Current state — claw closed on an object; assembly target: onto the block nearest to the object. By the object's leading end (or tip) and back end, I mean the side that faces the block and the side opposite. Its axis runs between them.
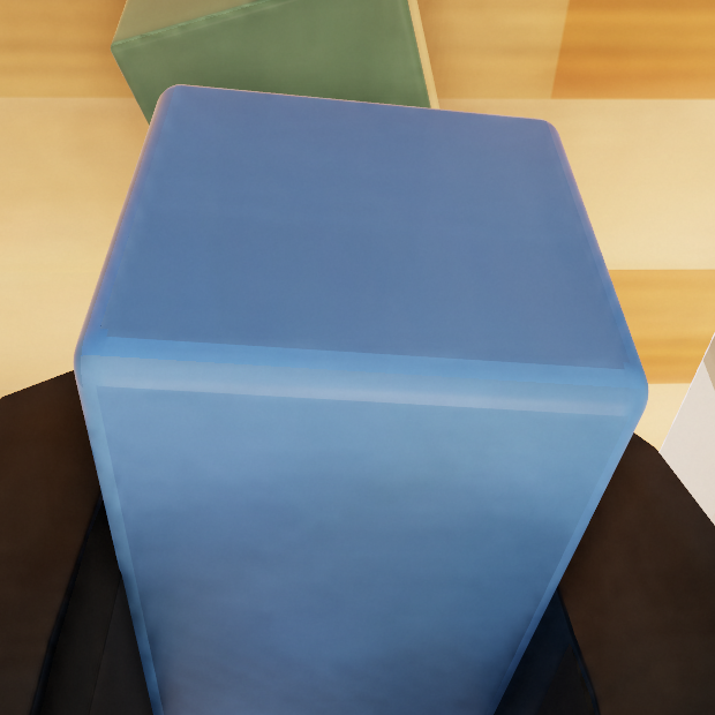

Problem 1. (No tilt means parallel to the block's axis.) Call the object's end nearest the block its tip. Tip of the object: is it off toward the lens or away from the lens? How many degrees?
Away from the lens, 4°
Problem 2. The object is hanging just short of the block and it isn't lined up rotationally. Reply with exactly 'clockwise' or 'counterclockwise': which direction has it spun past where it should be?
clockwise
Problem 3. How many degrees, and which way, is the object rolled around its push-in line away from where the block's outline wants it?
21° clockwise.
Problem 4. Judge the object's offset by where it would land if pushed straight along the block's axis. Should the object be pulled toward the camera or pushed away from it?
pushed
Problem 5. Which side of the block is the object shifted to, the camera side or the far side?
The camera side, 3.3 mm.
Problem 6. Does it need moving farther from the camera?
Yes.
